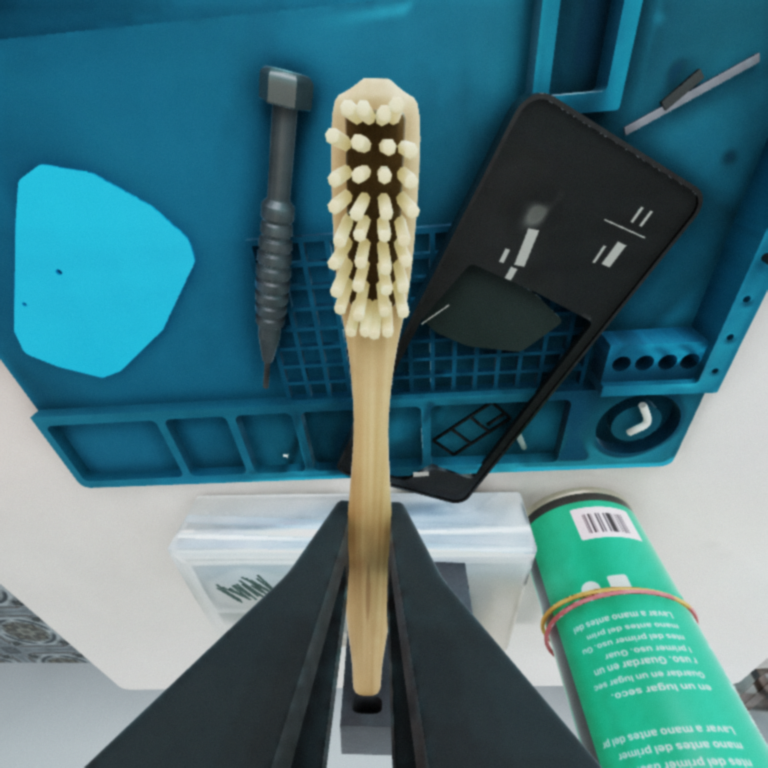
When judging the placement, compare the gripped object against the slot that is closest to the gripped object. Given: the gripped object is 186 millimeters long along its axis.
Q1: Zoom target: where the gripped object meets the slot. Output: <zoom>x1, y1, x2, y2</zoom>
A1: <zoom>310, 630, 410, 730</zoom>
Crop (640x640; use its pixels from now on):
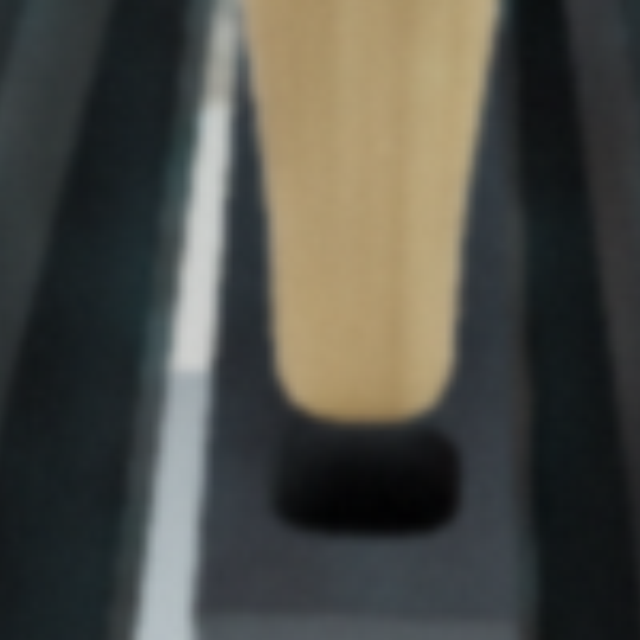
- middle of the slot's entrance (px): [365, 478]
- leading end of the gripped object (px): [363, 396]
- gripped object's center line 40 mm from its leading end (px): [369, 84]
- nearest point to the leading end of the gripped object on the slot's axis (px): [367, 442]
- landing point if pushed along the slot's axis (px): [361, 432]

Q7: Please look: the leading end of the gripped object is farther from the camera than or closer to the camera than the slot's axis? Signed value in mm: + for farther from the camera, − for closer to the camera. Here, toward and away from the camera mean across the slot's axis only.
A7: 2.2

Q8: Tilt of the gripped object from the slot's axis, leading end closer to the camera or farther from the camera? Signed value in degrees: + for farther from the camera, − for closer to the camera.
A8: -1
